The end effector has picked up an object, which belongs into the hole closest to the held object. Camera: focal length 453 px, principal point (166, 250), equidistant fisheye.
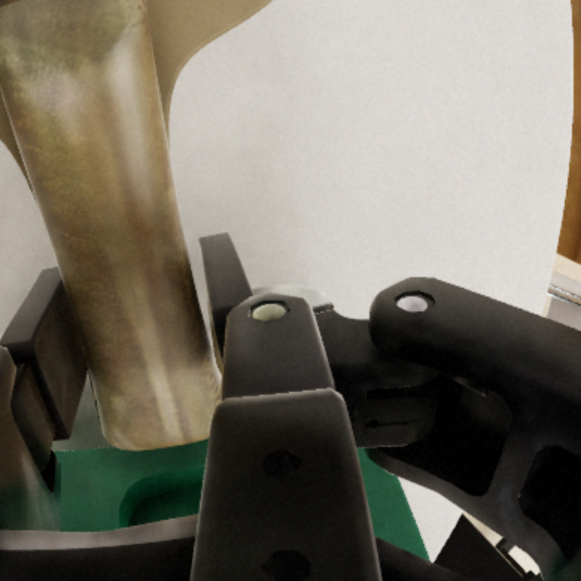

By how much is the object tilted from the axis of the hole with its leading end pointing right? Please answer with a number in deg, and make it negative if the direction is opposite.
0

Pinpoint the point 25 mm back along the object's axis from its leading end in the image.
(145, 342)

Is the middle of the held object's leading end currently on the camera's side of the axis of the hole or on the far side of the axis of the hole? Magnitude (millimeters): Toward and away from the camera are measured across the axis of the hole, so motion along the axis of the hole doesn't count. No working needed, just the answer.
20.0 mm to the far side

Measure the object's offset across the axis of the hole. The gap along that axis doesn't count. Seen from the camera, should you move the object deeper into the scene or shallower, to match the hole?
Shallower

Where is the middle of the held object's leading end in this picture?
(165, 420)

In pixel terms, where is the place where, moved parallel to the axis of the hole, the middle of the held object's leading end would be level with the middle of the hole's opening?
(172, 446)

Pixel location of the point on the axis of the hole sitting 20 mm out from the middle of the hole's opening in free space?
(176, 471)

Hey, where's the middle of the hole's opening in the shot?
(186, 509)

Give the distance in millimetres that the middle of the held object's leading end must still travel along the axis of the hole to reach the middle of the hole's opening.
12.9 mm

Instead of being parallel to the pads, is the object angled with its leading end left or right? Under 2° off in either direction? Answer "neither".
neither

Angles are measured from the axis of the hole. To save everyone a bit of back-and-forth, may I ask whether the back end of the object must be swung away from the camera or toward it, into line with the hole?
Toward

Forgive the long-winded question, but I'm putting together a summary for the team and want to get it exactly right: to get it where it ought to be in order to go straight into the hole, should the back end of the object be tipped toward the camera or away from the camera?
Toward

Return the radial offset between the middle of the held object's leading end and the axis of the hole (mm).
20.0
